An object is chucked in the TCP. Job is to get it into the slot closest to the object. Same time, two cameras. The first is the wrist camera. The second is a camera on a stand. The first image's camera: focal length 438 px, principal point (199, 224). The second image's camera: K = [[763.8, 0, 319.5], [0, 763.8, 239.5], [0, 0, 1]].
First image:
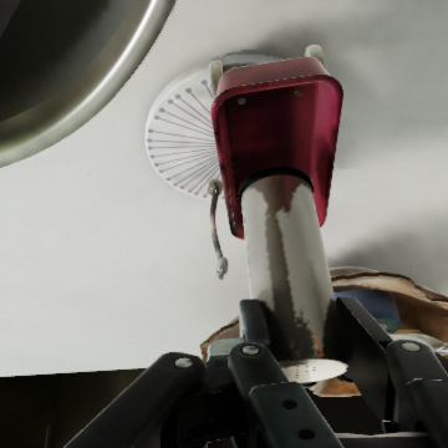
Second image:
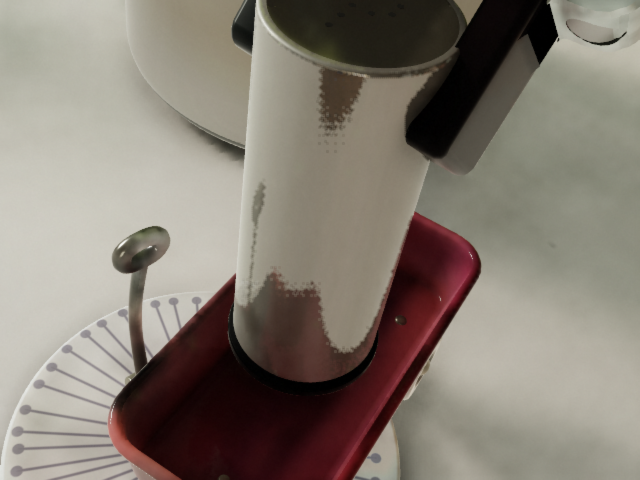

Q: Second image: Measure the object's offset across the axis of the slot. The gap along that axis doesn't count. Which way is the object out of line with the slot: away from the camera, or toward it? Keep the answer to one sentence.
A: It is out of line toward the camera.
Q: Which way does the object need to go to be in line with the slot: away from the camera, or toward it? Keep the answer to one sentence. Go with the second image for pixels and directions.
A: It needs to go away from the camera.
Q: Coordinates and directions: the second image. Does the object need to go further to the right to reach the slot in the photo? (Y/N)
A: Y
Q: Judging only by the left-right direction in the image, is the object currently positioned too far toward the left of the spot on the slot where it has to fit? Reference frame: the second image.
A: Yes
